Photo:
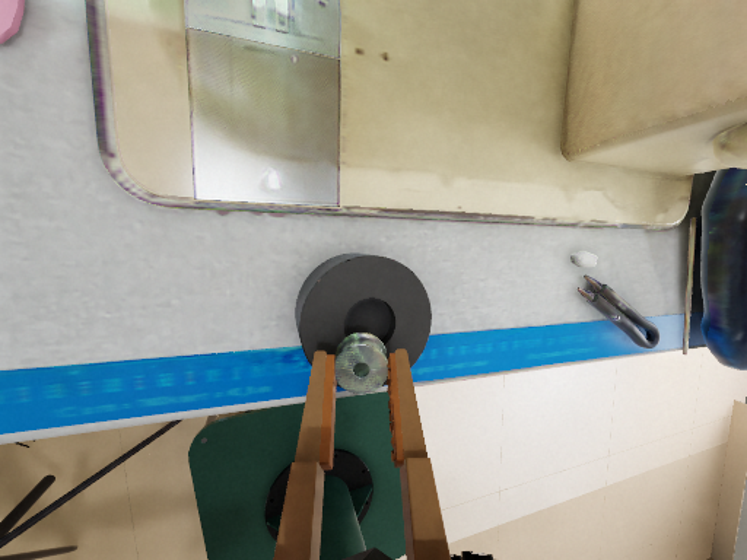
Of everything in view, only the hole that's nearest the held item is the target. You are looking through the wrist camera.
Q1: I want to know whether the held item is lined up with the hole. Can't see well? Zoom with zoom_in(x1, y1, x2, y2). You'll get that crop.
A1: zoom_in(250, 250, 430, 430)
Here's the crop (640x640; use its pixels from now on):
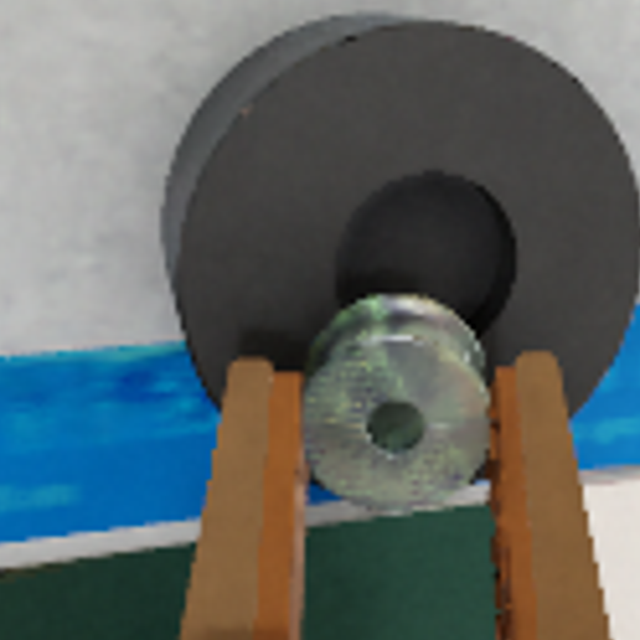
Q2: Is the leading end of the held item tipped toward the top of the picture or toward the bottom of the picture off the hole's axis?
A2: up
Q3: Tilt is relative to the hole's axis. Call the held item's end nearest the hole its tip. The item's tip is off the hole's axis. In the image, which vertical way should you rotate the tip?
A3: Down
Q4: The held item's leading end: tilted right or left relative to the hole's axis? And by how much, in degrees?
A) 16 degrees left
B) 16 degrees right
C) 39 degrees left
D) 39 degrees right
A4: B
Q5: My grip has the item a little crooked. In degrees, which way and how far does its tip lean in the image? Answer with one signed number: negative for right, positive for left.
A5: -16°
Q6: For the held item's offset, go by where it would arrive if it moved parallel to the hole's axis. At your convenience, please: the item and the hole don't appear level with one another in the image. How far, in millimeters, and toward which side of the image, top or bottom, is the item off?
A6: Toward the bottom, 7.3 mm
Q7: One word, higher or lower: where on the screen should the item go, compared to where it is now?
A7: higher
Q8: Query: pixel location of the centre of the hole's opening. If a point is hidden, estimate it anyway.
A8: (428, 266)
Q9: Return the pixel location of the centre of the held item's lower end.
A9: (395, 376)
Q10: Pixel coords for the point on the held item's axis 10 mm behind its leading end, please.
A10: (395, 423)
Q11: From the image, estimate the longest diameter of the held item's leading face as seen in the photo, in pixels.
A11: 181 px
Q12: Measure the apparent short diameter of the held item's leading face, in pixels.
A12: 163 px
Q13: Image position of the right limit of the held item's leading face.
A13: (485, 378)
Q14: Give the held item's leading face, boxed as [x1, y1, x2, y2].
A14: [305, 293, 485, 456]
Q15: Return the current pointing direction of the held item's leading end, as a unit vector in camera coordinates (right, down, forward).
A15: [-0.04, -0.25, 0.97]
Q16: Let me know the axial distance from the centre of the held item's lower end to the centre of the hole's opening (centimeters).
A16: 1.76 cm
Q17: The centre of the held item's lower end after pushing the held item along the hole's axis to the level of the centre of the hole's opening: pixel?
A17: (359, 328)
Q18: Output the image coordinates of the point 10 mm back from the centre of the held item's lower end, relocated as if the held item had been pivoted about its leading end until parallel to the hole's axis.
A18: (421, 410)
